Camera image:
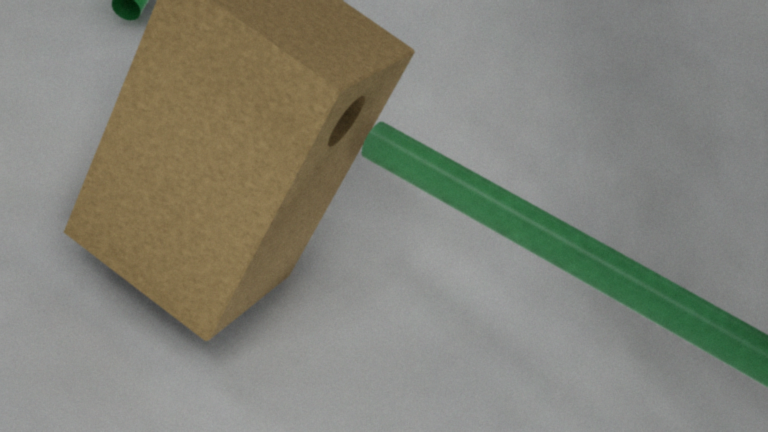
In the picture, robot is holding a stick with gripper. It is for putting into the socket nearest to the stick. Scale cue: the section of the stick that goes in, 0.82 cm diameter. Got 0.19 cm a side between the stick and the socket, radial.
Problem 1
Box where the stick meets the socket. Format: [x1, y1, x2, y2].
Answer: [260, 30, 490, 260]
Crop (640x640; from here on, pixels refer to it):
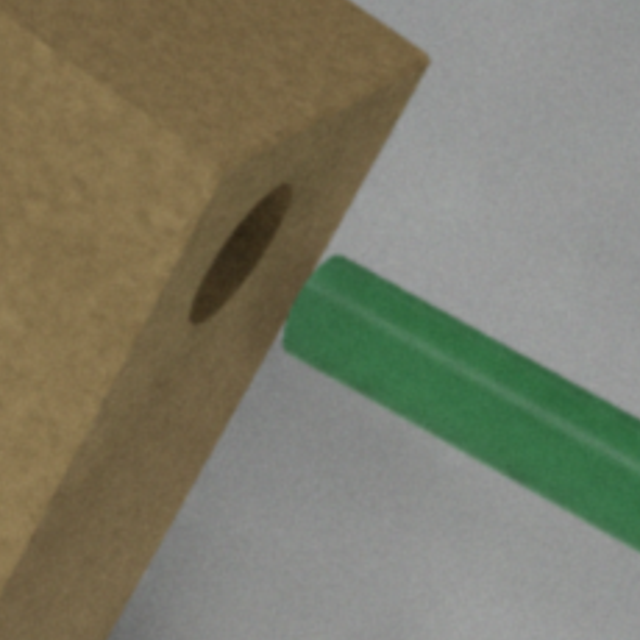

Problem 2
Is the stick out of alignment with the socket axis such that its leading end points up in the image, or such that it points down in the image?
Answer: down

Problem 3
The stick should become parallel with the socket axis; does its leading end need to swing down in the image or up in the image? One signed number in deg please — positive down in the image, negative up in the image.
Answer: -5

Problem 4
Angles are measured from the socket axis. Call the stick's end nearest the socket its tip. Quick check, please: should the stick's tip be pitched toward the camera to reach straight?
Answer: Yes

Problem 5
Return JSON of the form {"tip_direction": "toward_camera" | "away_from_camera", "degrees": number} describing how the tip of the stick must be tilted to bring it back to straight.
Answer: {"tip_direction": "toward_camera", "degrees": 9}

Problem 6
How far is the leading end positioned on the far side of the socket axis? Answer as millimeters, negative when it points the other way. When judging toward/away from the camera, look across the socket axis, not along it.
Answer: 3

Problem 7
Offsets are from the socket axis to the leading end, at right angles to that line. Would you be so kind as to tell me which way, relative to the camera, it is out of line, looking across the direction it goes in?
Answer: Away from the camera

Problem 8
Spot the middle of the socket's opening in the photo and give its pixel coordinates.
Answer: (241, 254)

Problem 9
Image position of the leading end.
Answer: (315, 304)

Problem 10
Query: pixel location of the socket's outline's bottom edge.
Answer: (191, 324)

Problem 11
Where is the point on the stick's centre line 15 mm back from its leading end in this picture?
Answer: (491, 406)

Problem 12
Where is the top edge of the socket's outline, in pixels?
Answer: (290, 184)

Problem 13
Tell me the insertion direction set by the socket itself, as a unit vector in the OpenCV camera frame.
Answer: [-0.80, -0.58, 0.15]

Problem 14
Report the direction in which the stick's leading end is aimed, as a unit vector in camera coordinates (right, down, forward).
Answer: [-0.82, -0.49, 0.30]

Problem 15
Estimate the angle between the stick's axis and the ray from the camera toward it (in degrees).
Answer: 70

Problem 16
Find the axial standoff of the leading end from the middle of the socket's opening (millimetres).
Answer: 6

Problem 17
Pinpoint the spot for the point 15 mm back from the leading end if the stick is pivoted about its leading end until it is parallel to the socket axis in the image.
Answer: (486, 426)

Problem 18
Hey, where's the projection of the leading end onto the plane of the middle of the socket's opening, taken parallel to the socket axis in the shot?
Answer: (249, 258)
